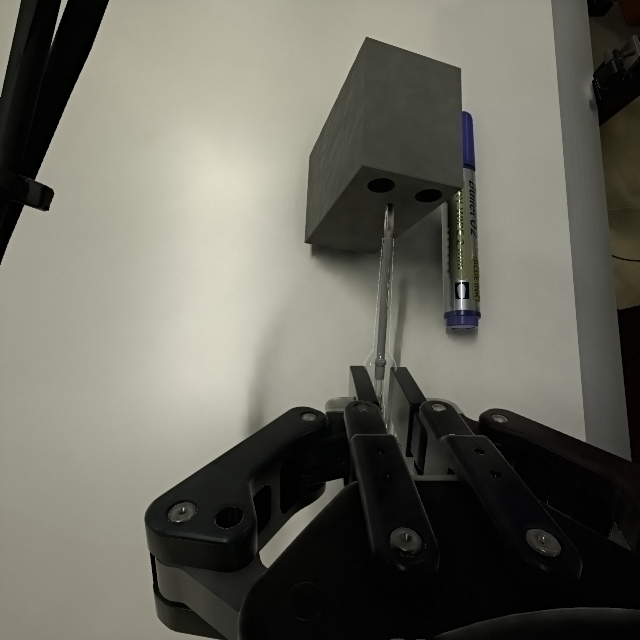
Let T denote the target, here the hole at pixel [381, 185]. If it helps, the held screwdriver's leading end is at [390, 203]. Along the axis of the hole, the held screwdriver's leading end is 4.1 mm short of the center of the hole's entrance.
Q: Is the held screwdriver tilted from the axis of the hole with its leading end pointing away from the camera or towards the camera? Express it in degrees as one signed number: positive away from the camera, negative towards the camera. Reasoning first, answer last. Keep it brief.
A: If it were straight, the held screwdriver would be seen about 63° from end-on
It's seen about 83° from end-on
Its rear end leans 83 - 63 = 20° away from the camera, so its leading end points towards the camera
So: -20
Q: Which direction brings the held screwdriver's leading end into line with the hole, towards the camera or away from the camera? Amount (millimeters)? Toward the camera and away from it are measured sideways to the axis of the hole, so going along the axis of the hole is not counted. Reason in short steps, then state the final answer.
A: Leading end at [390, 203], hole at [381, 185]
Gap along the axis ≈ 4.1 mm
Pushed straight in, it lands at [390, 194]
Its miss has a component of 8.8 px away from the camera
Scale that way ≈ 1.3 px/mm
Offset = 8.8 / 1.3 = 6.8 mm
So: Towards, 6.8 mm
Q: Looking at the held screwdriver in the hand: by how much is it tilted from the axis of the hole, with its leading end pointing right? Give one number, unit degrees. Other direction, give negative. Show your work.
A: Leading end at [390, 203]
50 mm back along its center line: [382, 325]
If it were straight, that would be at [388, 326]
The difference has a component of 5.7 px left
At about 2.53 px/mm, that's 5.7 / 2.53 = 2.3 mm
Its rear end leans asin(2.3 / 50) = 3° that way, so its leading end points right
So: 3
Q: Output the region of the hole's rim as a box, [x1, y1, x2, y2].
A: [367, 178, 395, 192]
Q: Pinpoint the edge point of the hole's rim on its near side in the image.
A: [381, 178]
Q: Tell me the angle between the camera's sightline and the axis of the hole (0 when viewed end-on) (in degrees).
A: 60 deg
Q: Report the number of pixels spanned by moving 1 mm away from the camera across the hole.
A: 1.4
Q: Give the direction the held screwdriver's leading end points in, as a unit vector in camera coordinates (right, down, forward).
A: [0.03, -0.98, -0.17]
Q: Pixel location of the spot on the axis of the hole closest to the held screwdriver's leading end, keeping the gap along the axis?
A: [381, 195]
